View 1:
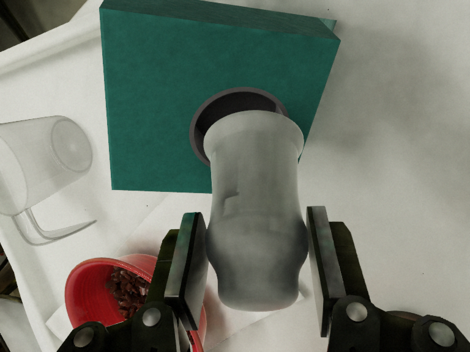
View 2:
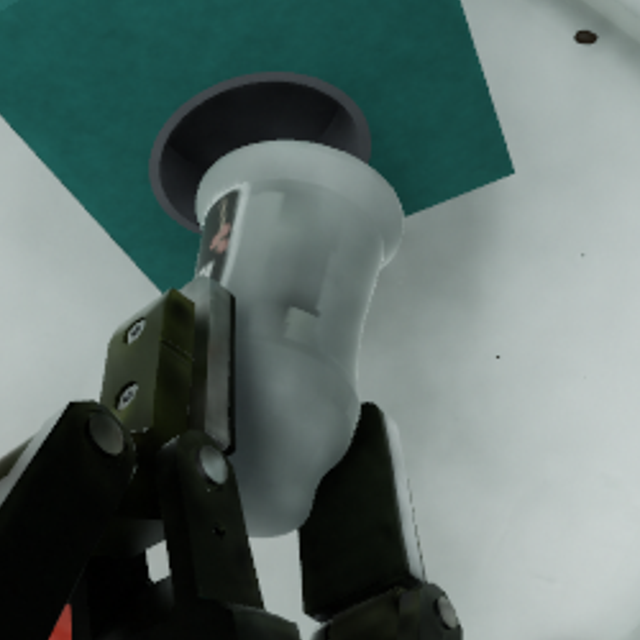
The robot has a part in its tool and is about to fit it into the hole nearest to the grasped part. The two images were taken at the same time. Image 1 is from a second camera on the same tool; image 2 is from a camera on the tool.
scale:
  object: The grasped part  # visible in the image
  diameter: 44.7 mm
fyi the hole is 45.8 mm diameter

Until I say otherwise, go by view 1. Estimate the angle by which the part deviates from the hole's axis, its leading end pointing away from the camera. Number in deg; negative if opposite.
-15
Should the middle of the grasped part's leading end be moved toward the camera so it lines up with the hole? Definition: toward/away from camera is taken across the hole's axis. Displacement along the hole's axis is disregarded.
no
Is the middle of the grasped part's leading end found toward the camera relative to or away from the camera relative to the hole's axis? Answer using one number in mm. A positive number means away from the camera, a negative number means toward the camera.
-4.4
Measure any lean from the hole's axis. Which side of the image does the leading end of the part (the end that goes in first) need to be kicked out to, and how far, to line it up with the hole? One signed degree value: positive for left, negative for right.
11°
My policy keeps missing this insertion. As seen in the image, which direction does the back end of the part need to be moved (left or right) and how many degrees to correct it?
Right, 11 degrees
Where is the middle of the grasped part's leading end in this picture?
(253, 143)
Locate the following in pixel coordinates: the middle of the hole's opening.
(240, 134)
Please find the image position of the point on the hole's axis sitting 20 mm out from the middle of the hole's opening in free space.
(246, 158)
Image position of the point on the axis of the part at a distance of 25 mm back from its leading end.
(254, 191)
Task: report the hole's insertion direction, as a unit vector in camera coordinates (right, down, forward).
[-0.12, -0.64, 0.76]
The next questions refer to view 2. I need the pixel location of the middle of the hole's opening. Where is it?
(259, 165)
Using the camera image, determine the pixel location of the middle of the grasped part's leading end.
(298, 214)
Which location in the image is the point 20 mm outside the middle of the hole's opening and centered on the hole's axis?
(270, 229)
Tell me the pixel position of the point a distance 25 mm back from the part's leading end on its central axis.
(276, 307)
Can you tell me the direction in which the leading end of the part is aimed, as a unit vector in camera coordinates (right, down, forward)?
[0.26, -0.83, 0.49]
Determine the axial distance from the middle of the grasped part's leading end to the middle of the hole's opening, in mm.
16.6 mm
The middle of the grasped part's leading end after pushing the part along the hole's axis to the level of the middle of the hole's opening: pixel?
(287, 162)
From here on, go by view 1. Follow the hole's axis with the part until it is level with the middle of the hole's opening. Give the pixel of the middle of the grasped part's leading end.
(247, 124)
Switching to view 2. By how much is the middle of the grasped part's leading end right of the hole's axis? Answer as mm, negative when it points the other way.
6.4
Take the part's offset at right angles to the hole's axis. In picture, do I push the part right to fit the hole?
No
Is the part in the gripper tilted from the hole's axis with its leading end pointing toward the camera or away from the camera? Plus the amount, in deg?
toward, 1°
